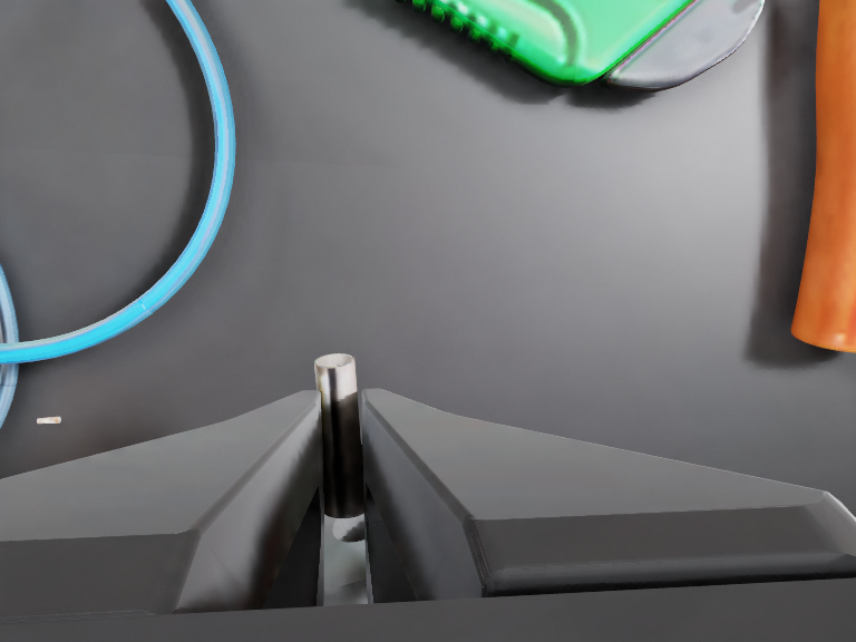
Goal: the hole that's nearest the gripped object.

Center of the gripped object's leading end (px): (346, 504)
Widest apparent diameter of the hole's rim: 63 px
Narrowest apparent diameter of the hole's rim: 36 px
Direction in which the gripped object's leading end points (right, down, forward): [0.04, 0.95, 0.32]
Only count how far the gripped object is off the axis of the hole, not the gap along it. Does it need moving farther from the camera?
Yes.
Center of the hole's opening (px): (362, 520)
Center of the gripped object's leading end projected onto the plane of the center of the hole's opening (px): (364, 548)
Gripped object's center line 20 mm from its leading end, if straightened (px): (293, 379)
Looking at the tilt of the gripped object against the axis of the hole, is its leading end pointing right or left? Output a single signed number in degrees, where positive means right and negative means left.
-15.7
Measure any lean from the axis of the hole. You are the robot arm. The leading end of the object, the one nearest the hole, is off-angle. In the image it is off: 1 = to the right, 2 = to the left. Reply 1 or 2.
2
